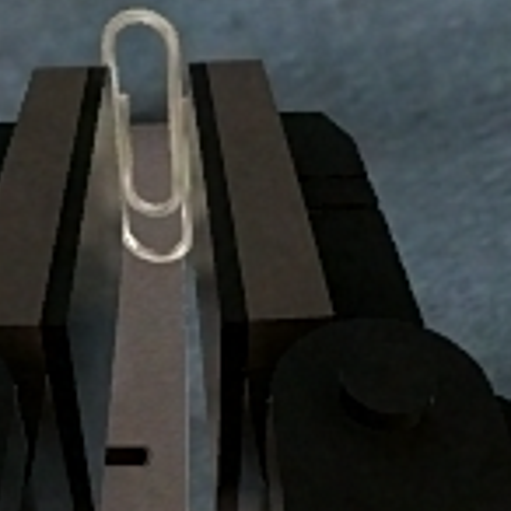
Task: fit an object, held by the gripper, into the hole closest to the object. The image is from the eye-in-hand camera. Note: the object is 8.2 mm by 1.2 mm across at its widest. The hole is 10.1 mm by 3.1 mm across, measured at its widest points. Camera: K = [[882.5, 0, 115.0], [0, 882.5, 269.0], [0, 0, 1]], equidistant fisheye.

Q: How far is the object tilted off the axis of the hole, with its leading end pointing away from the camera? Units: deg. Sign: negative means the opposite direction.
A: -8.0
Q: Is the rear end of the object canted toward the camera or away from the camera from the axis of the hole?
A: away
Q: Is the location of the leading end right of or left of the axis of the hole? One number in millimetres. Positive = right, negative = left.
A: 7.7
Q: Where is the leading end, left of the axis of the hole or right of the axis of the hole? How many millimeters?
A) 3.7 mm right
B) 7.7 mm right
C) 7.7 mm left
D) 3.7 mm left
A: B
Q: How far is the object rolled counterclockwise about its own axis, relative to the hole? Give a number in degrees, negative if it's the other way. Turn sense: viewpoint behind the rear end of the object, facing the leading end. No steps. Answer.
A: -10.1
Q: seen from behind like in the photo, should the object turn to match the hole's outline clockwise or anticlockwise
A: anticlockwise
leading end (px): [157, 260]
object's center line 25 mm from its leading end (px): [145, 45]
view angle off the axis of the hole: 31.2°
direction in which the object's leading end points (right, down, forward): [0.07, 0.78, 0.63]
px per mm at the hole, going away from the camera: 6.0
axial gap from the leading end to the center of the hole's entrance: 39.5 mm
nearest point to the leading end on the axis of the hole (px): [85, 265]
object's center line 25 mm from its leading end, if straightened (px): [147, 64]
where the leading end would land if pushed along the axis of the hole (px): [165, 452]
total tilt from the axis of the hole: 8.1°
